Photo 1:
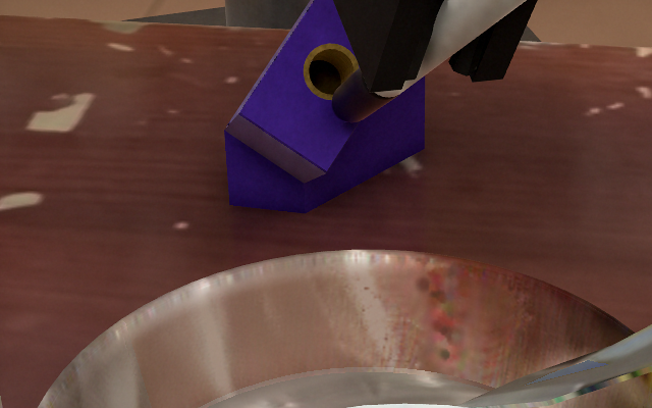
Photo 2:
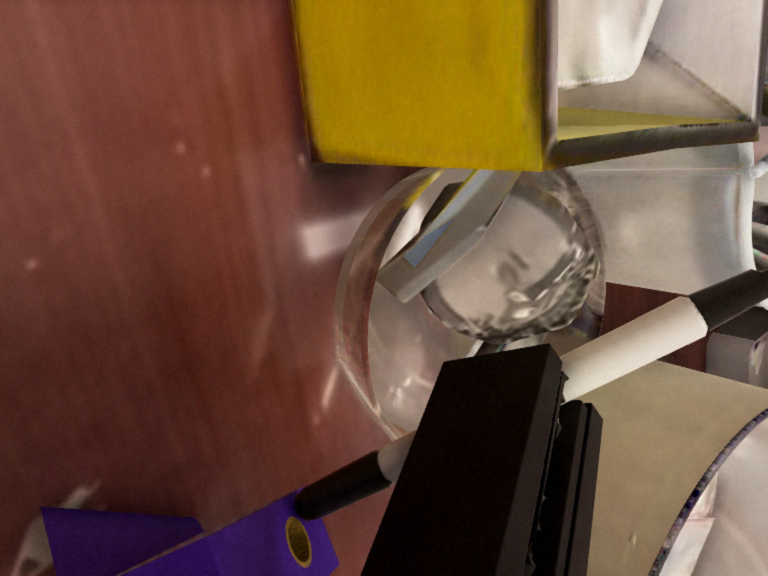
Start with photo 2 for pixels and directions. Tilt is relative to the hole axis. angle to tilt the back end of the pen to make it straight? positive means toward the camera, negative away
-10°
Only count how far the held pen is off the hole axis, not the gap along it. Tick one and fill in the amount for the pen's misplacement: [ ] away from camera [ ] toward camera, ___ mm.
Away from camera, 4.6 mm
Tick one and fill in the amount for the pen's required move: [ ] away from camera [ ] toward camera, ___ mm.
Toward camera, 4.6 mm
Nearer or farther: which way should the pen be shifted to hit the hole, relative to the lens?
Nearer
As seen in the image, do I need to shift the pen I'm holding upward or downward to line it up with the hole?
downward
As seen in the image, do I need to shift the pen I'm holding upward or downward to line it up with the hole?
downward
